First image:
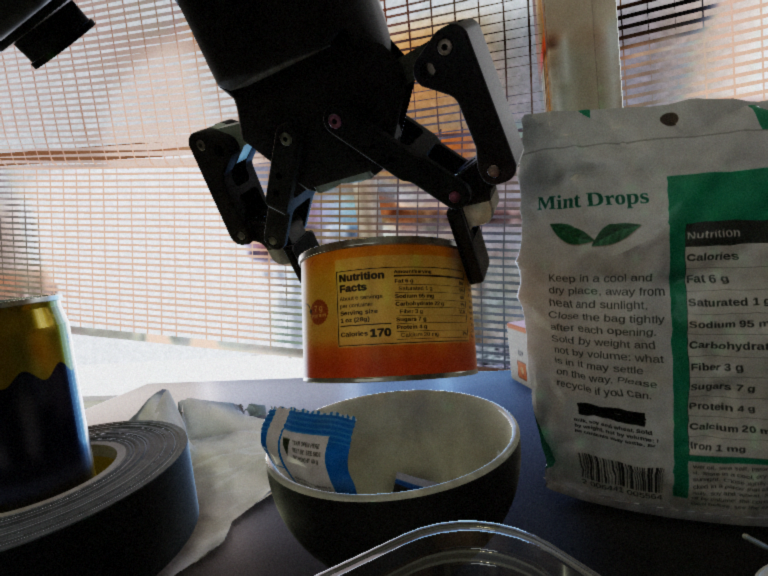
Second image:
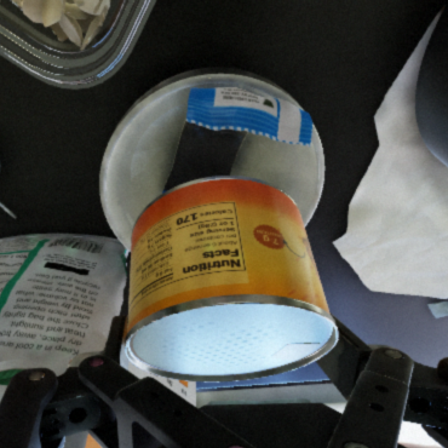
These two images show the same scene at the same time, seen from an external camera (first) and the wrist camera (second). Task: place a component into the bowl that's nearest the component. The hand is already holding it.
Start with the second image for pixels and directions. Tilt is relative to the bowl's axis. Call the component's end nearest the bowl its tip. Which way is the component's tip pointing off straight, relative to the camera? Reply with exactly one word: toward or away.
toward
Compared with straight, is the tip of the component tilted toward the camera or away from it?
The tip is tilted 14° toward the camera.
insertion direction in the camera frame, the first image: [0.11, 0.99, 0.09]
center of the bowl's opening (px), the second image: [208, 199]
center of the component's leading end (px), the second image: [214, 241]
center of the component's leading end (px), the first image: [390, 376]
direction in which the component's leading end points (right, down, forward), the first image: [0.05, 0.99, -0.14]
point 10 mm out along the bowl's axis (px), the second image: [209, 210]
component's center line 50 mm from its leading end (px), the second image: [224, 331]
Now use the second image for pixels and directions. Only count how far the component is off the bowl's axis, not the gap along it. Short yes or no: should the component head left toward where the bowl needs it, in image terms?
Yes
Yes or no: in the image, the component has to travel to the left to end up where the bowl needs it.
Yes
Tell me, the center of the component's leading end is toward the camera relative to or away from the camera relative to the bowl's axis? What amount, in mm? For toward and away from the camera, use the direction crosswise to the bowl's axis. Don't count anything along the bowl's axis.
away, 10.7 mm
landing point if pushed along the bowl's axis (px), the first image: [395, 420]
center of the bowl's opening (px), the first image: [391, 429]
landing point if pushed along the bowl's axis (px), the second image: [211, 216]
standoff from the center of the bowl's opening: 22.3 mm
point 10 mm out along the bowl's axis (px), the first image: [388, 409]
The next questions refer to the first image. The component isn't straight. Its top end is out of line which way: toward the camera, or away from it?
away
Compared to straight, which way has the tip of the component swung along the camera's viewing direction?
Toward the camera
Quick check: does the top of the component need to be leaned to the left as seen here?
Yes.
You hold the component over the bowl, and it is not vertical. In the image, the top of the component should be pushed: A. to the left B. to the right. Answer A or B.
A
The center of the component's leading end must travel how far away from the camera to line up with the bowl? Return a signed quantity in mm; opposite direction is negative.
-10.4
